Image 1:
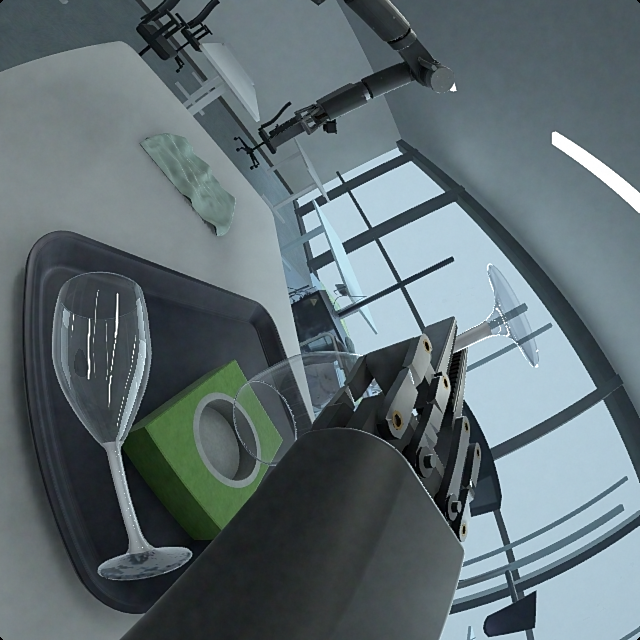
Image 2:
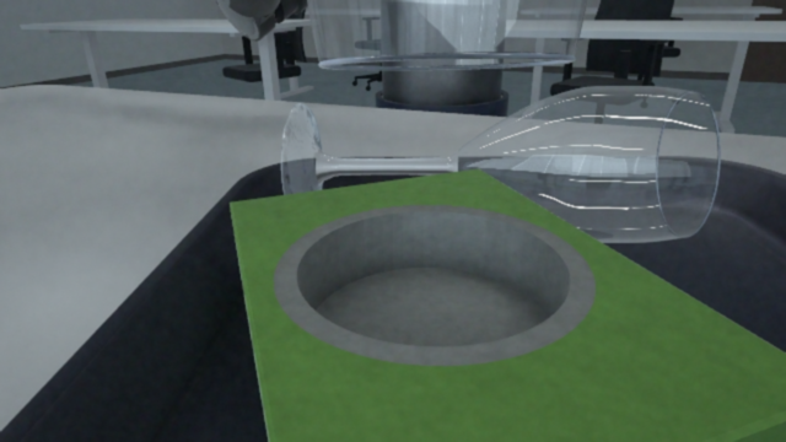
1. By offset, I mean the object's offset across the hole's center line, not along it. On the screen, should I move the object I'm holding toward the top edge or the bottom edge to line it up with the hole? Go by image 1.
bottom
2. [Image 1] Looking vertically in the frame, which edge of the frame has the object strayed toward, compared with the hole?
The top edge
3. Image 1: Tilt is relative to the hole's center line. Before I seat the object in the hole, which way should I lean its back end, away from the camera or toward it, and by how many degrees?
Away from the camera, by 9 degrees.
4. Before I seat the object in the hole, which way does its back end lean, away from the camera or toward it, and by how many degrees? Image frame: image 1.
Toward the camera, by 9 degrees.
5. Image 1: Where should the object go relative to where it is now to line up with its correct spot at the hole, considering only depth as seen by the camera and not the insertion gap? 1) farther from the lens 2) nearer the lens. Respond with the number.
1
